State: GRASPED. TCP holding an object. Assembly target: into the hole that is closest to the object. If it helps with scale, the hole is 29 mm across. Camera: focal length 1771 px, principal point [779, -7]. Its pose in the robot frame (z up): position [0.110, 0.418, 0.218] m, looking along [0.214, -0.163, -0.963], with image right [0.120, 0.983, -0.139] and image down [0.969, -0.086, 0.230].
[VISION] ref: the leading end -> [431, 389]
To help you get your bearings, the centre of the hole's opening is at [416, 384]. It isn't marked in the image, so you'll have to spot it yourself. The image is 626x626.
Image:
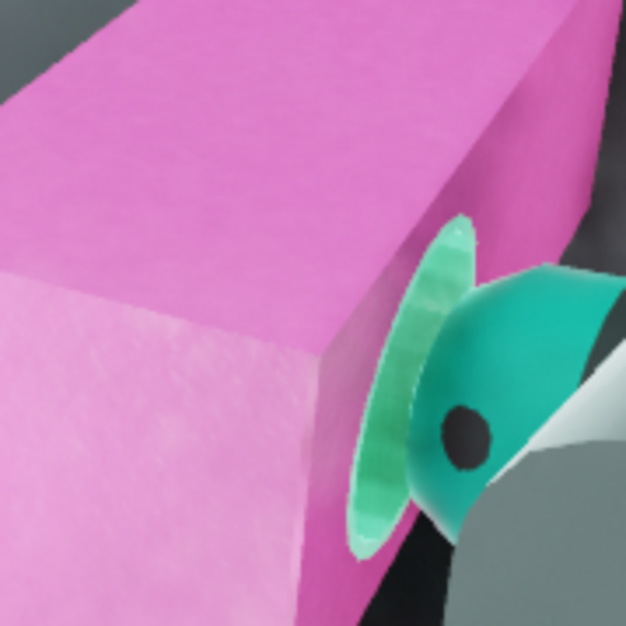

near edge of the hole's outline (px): [379, 374]
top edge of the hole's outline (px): [463, 231]
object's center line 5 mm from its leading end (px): [483, 402]
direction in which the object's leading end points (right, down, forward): [-0.97, -0.19, 0.18]
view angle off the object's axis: 71.9 degrees
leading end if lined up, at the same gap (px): [437, 389]
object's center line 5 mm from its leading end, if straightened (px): [484, 403]
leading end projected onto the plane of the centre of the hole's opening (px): [410, 383]
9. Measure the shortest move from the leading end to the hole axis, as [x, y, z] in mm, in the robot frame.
[1.1, -0.4, -2.3]
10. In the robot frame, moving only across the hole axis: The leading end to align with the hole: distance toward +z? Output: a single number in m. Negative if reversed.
-0.002
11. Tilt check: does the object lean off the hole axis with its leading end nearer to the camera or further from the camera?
further
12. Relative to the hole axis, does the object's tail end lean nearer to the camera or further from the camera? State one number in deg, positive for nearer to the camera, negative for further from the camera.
5.8
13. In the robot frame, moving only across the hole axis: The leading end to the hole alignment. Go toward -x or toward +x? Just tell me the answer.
+x
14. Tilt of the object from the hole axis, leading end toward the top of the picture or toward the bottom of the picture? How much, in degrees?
down, 0.8 degrees
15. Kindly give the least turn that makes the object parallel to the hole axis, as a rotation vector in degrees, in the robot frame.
[-4, 2, -4]
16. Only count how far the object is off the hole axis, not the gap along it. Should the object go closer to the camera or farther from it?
Farther
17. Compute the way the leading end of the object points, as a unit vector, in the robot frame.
[-0.26, -0.96, -0.08]
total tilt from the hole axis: 5.9 degrees
